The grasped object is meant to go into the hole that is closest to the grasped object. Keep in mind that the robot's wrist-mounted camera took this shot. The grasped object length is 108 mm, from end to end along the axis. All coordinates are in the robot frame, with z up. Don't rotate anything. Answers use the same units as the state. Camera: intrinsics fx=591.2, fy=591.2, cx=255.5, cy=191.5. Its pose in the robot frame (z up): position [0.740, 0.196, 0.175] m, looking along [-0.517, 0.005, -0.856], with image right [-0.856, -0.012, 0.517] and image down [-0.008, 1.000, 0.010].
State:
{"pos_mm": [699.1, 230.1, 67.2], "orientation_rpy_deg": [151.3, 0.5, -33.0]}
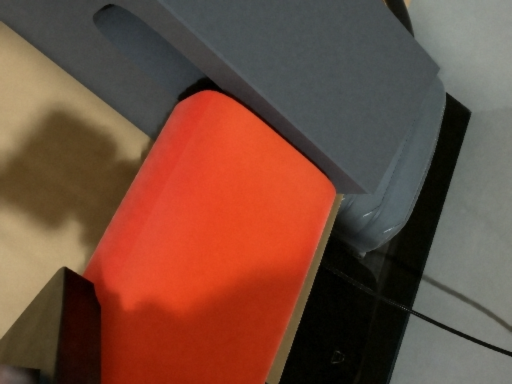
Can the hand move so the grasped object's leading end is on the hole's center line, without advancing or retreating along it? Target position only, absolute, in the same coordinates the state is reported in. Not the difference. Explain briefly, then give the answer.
Now at [699.1, 230.1, 67.2]
Move by [18.7, -12.7, -9.1]
x: 699.1 + 18.7 = 717.8
y: 230.1 - 12.7 = 217.4
z: 67.2 - 9.1 = 58.1
So: [717.8, 217.4, 58.1]
